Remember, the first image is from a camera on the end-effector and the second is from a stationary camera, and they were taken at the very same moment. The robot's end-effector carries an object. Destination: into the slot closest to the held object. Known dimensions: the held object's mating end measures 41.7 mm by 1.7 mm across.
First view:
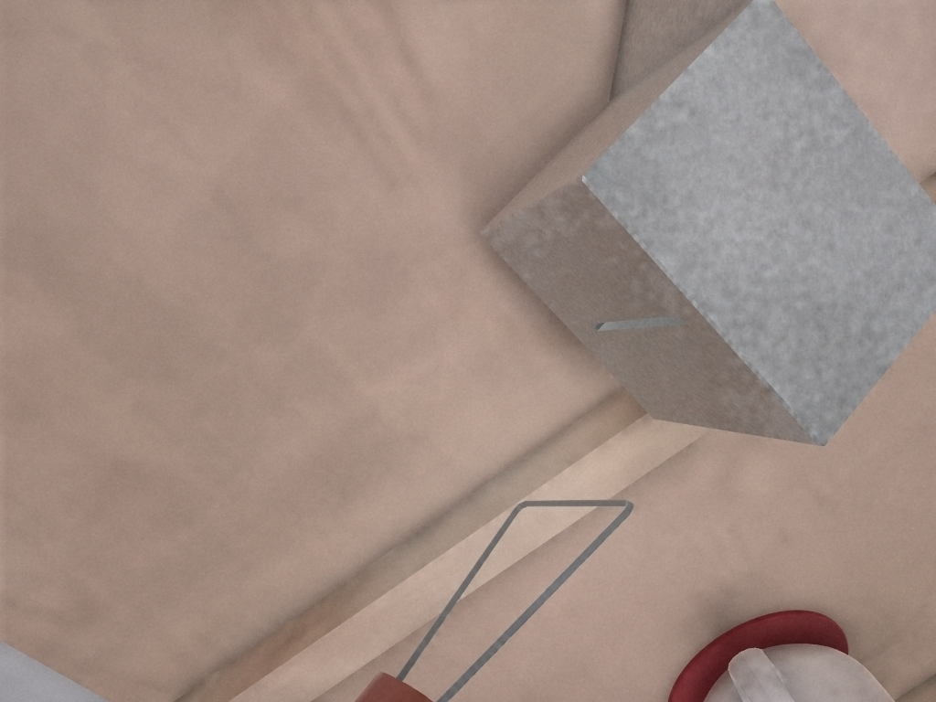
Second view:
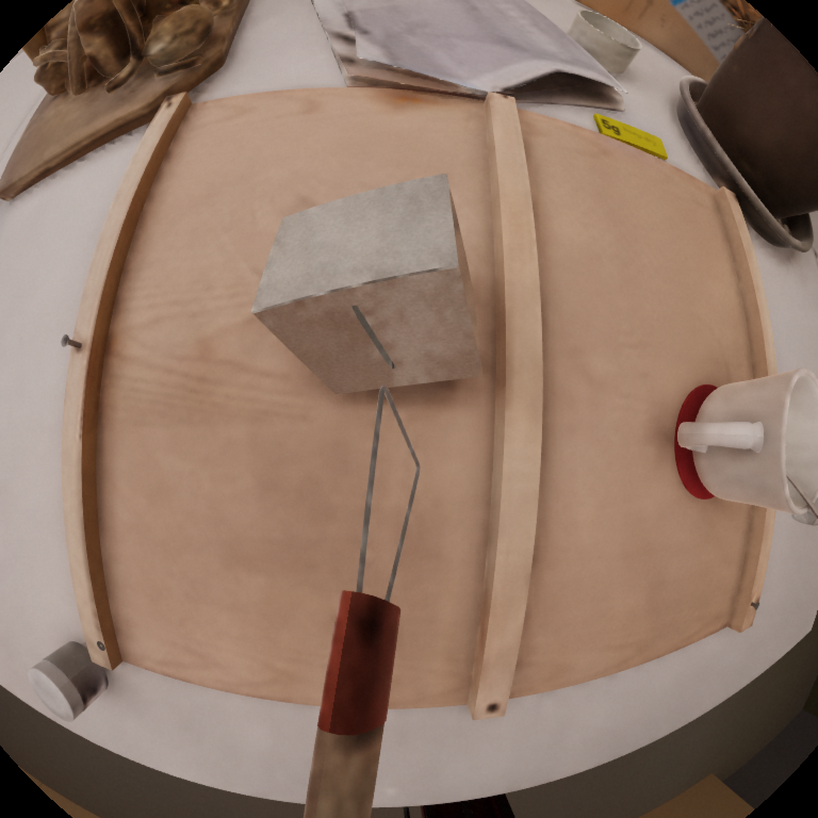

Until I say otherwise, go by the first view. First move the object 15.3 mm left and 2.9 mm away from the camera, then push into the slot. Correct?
No. Tilt the object's tail end 2 degrees left and 16 degrees away from the camera, pivoting on its leading end. Then make that move, and push it straight in.
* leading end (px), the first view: (573,500)
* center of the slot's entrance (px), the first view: (633,324)
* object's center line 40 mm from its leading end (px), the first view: (448,660)
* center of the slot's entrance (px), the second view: (375,341)
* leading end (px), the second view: (404,429)
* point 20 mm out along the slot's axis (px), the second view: (373,390)
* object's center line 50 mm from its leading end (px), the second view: (374,608)
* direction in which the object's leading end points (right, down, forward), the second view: [0.13, -0.79, 0.60]
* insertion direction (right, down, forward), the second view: [0.00, -0.92, 0.40]
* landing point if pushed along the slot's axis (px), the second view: (405,322)
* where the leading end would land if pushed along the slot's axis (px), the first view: (691,367)
